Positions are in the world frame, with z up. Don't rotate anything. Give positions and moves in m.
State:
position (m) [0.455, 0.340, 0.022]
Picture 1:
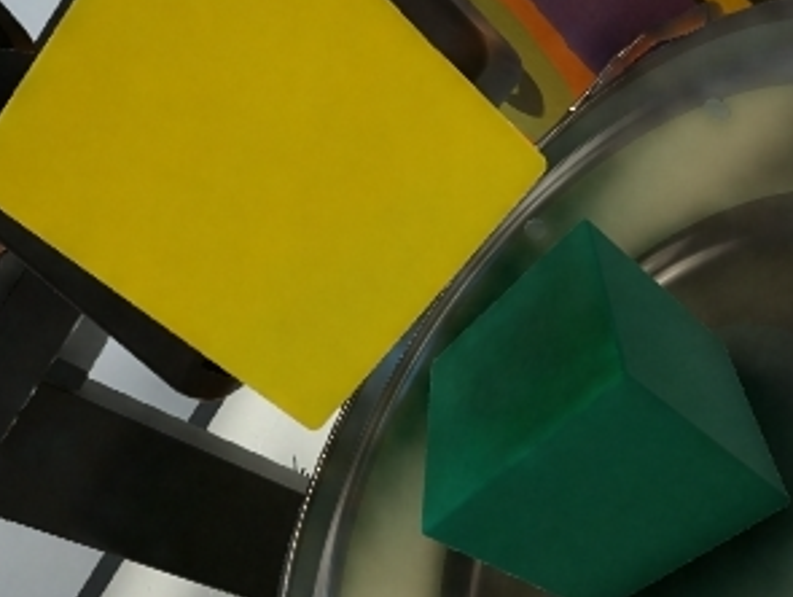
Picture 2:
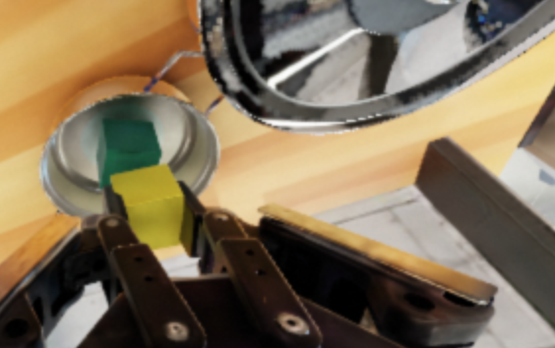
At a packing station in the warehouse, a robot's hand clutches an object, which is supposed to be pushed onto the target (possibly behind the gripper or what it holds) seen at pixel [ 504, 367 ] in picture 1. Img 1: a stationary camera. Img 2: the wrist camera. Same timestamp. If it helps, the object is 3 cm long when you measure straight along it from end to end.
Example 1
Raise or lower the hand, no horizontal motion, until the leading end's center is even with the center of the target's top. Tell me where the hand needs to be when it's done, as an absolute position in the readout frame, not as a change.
[0.455, 0.340, 0.008]
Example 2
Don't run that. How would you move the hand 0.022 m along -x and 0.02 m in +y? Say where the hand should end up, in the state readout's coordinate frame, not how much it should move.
[0.433, 0.360, 0.022]
